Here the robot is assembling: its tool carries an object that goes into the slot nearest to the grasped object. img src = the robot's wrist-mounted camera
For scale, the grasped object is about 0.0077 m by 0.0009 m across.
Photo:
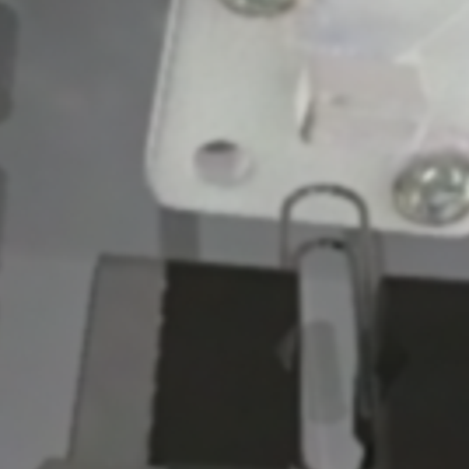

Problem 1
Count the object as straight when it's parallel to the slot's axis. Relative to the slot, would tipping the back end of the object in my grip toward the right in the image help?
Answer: Yes
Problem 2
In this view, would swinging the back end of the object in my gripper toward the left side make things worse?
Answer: Yes
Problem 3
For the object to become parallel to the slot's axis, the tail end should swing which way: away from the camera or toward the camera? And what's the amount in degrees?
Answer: Away, 8 degrees
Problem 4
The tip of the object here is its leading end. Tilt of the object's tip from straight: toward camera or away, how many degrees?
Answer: Away, 8°
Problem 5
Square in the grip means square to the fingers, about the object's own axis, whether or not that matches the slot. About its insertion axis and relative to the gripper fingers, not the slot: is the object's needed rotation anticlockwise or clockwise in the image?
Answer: clockwise
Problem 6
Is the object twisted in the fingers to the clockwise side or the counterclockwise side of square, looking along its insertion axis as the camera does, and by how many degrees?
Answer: the counterclockwise side, 6 degrees
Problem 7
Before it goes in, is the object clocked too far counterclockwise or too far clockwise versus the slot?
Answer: counterclockwise
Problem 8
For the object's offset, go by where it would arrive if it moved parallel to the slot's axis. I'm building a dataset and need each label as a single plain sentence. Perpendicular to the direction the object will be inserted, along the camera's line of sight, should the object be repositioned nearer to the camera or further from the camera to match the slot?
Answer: It should be repositioned further from the camera.
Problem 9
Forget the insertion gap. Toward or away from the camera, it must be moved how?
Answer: Away from the camera
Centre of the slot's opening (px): (366, 125)
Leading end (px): (323, 185)
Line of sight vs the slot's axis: 41 degrees
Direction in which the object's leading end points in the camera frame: [0.02, -0.64, 0.77]
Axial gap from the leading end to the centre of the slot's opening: 13 mm
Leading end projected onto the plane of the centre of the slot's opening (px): (311, 95)
